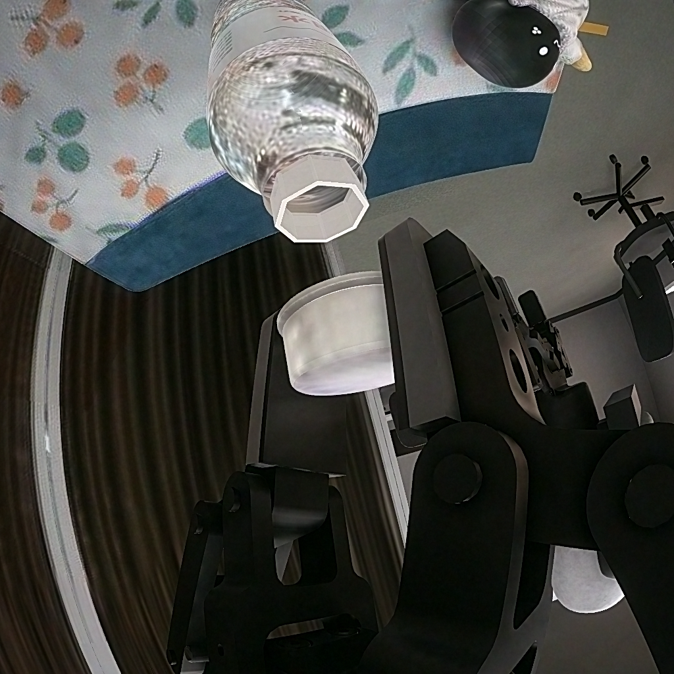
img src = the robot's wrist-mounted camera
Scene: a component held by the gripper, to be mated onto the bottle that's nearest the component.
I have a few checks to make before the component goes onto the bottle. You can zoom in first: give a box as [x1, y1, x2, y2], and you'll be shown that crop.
[220, 40, 570, 390]
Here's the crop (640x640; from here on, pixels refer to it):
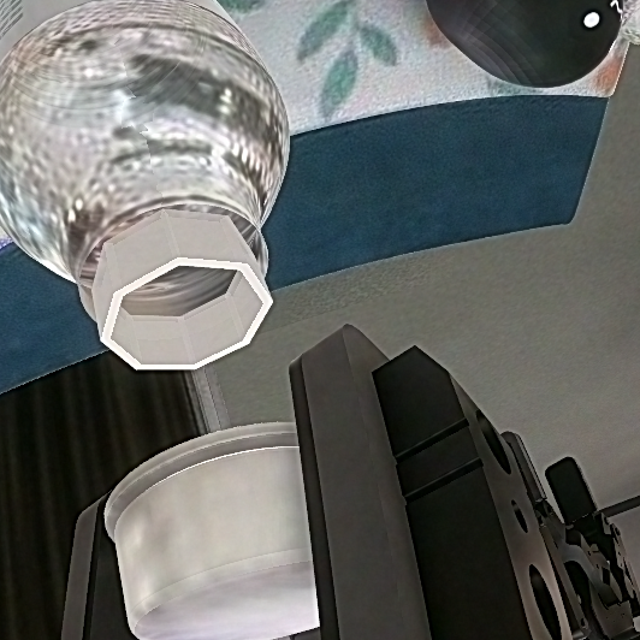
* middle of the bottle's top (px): (187, 319)
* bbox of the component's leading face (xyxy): [104, 420, 374, 552]
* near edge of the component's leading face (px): (222, 428)
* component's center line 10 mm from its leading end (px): (260, 579)
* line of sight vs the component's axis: 65°
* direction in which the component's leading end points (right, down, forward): [-0.19, -0.91, 0.36]
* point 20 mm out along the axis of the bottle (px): (220, 433)
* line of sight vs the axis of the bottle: 50°
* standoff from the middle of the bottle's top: 31.6 mm
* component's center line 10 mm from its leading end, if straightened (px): (264, 579)
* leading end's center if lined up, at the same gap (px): (244, 514)
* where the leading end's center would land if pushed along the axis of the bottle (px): (182, 296)
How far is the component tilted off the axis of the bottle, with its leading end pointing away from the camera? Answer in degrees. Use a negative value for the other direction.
2
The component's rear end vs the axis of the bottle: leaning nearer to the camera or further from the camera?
nearer
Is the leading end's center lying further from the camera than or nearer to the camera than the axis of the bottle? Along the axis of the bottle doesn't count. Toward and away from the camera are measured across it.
nearer
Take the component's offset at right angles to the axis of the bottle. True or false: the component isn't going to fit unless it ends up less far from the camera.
False
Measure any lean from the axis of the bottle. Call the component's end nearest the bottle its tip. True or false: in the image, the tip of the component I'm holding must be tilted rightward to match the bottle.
False
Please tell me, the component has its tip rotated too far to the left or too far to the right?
Too far to the right.
